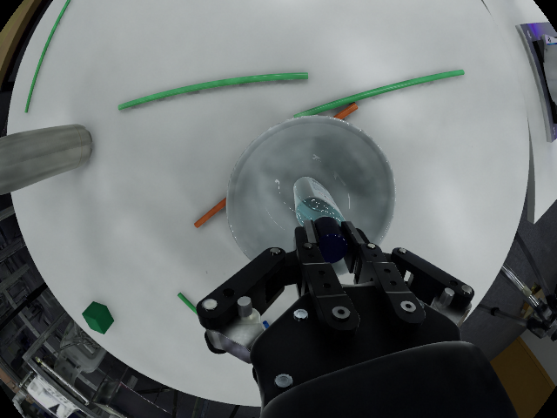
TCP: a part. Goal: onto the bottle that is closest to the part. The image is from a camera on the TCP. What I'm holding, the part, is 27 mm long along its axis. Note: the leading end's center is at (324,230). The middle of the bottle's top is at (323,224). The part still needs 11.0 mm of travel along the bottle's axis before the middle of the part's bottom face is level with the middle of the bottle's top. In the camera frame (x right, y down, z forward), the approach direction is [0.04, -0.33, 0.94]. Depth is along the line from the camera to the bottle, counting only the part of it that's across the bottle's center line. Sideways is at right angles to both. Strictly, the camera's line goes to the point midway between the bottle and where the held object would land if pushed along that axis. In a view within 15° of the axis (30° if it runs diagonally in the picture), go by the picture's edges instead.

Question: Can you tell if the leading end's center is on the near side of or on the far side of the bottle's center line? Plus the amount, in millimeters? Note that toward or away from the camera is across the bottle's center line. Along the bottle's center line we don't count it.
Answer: 0 mm
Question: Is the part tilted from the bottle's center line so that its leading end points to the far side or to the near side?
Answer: near side
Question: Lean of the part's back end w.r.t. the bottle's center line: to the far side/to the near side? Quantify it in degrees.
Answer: far side, 5°
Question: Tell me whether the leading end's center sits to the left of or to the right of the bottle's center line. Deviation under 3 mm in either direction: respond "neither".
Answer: neither
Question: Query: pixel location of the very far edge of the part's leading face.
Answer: (328,242)
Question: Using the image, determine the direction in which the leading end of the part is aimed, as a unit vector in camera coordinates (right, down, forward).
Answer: [0.02, -0.42, 0.91]
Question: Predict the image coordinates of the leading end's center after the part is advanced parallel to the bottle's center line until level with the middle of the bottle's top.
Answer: (322,224)
